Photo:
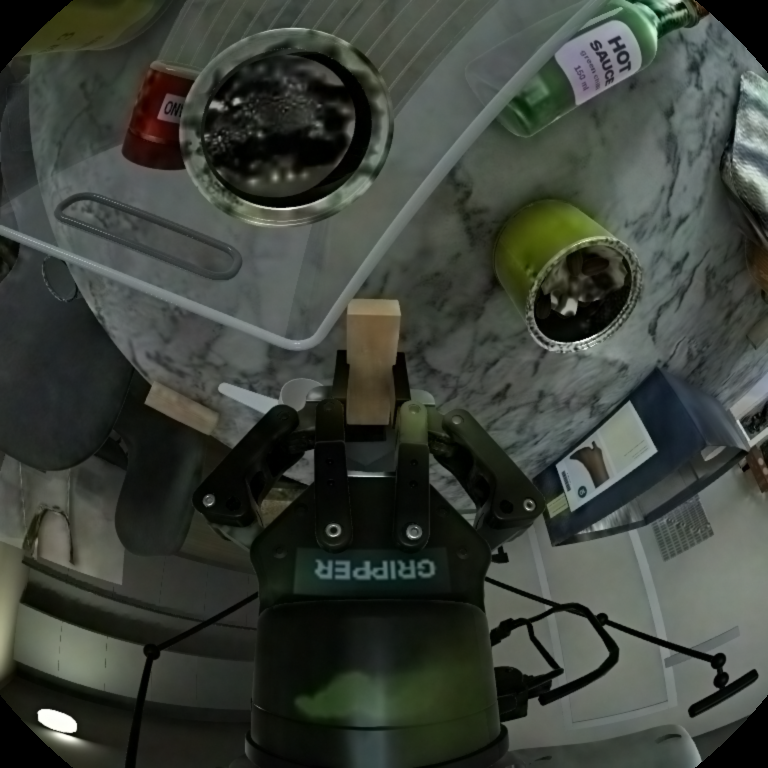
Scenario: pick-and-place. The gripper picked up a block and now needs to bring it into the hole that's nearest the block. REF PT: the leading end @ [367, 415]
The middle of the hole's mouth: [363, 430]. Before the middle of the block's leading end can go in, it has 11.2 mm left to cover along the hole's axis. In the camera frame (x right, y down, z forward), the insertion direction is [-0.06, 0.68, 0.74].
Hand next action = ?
Swing the block's back end 5° nearer to the camera, pivoting on its leading end. Move the block 2.2 mm to the left and 2.8 mm nearer to the camera. Then guide it straight in.

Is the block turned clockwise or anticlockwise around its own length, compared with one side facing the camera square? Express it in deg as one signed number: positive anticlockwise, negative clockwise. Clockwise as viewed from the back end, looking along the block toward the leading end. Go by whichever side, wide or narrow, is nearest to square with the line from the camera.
+3

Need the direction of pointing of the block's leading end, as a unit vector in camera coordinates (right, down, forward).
[-0.07, 0.73, 0.68]

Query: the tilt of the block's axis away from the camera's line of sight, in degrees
42°

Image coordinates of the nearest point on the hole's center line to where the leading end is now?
[364, 419]

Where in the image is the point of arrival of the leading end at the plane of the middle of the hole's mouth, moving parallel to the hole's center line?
[367, 426]

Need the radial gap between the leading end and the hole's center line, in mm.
3.6 mm
